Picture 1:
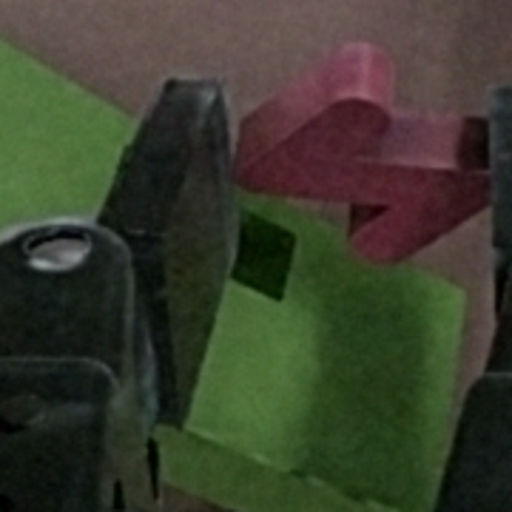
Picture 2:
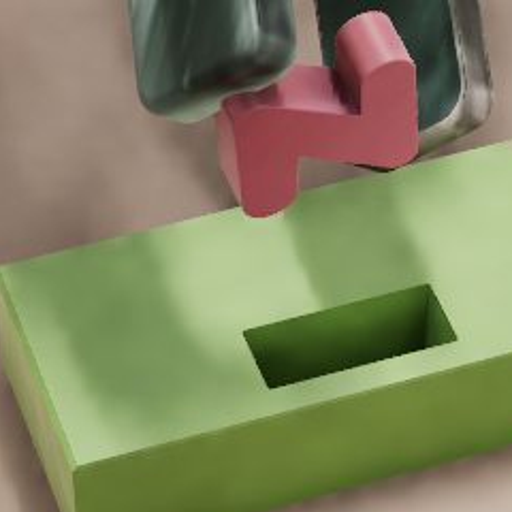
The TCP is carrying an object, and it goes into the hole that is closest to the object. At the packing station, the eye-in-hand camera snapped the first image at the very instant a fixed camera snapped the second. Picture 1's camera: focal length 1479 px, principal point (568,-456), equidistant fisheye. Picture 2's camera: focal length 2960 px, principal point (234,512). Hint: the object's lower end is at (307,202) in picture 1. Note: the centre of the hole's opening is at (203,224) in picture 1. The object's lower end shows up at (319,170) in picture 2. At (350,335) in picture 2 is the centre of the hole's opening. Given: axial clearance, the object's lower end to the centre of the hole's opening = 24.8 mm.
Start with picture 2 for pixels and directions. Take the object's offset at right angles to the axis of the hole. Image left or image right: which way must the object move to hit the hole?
Image right
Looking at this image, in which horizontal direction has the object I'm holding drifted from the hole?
To the left.
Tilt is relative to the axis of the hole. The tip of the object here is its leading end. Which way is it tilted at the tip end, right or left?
right
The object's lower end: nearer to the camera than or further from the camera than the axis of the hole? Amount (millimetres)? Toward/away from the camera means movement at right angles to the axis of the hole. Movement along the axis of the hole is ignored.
5.5 mm further
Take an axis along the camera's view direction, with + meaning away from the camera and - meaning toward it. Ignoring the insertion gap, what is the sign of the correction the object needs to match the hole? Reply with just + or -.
-
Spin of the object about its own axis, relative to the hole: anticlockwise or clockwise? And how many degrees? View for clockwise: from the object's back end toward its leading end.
3° anticlockwise
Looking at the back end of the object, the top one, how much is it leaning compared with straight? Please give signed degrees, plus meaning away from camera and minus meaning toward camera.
-9°
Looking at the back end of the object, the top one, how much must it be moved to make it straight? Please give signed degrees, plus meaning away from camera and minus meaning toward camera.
+9°
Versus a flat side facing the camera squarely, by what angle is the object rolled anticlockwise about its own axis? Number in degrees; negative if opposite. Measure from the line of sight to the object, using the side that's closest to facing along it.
+19
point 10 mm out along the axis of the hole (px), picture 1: (240,196)
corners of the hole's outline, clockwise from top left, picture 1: (125,143), (297,235), (281,303), (101,211)
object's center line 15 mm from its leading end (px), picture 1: (391,143)
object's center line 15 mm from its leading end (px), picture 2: (315,97)
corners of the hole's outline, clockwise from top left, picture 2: (241,330), (429,282), (459,340), (268,390)
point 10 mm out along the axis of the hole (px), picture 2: (351,283)
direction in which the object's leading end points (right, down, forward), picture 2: [0.06, 0.50, 0.86]
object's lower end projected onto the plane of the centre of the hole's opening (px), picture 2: (317,304)
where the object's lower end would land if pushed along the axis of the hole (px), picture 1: (205,274)
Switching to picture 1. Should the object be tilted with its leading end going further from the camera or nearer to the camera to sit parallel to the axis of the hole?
further
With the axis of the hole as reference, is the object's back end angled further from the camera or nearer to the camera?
further
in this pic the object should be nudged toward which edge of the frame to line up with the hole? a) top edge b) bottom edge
a
